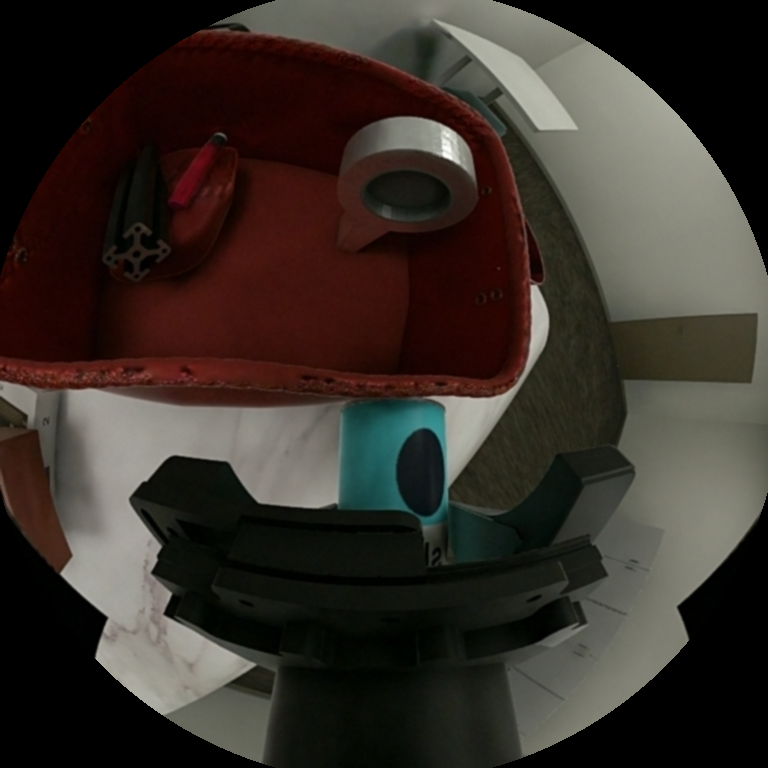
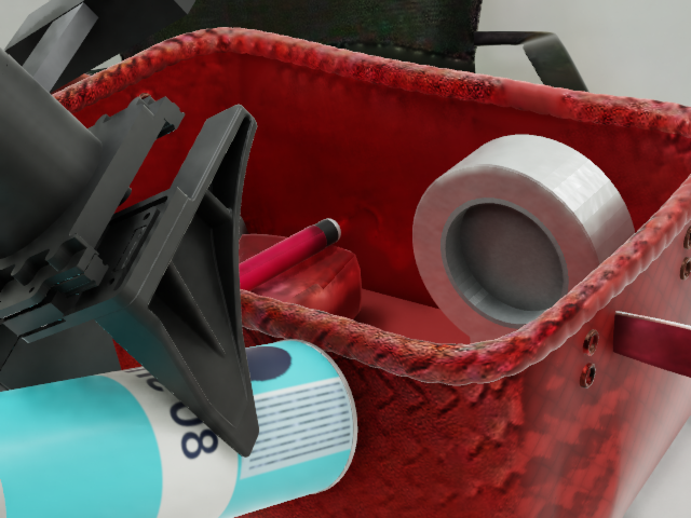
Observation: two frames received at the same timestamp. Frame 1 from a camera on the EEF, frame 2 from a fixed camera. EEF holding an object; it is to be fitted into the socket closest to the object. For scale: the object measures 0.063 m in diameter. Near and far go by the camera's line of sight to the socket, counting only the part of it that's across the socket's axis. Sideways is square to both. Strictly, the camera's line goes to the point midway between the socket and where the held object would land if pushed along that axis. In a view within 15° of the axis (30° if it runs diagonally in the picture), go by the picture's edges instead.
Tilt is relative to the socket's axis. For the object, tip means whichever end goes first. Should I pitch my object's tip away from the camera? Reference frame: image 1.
No.

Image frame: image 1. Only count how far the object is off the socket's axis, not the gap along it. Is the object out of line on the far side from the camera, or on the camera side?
On the camera side, 7.4 mm.

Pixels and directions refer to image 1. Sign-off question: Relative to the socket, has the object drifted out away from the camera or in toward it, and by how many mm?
In toward the camera, 7.4 mm

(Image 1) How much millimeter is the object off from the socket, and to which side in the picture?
3.5 mm to the left

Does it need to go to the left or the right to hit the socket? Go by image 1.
right

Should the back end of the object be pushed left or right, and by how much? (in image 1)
Left, 3°
